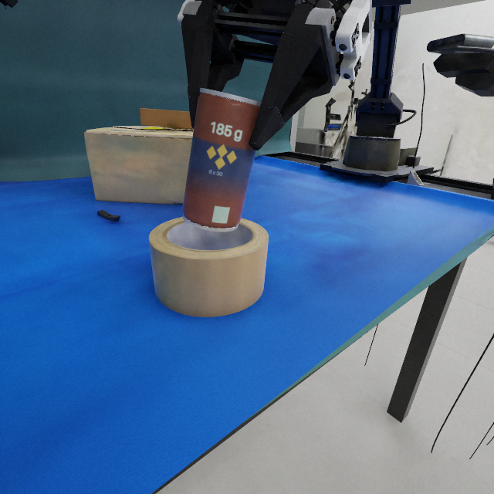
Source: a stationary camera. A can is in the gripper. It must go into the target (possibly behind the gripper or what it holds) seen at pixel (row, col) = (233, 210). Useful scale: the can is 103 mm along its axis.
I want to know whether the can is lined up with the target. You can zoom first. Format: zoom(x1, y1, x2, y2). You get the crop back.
zoom(110, 100, 330, 320)
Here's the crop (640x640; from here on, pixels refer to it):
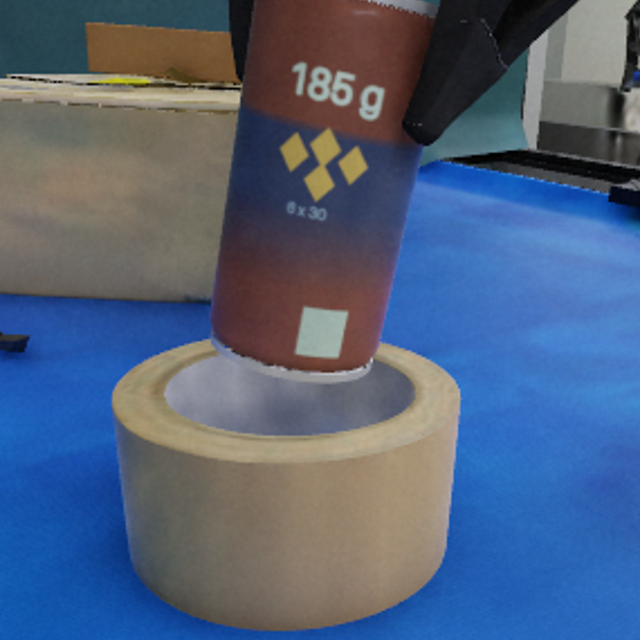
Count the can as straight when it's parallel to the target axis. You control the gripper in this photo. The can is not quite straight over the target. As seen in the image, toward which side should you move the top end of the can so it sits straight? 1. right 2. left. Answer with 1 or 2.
2
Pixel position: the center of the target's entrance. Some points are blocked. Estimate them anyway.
[291, 386]
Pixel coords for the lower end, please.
[291, 349]
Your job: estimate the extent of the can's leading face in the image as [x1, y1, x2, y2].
[210, 320, 371, 382]
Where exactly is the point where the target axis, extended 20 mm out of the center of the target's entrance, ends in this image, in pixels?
[291, 325]
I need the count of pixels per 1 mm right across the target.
3.2
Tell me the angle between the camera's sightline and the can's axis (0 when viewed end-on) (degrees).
70°
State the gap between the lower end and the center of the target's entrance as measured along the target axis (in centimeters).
1.19 cm
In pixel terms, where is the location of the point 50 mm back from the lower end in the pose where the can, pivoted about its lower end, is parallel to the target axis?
[290, 184]
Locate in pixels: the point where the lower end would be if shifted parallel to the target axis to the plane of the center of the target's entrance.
[292, 385]
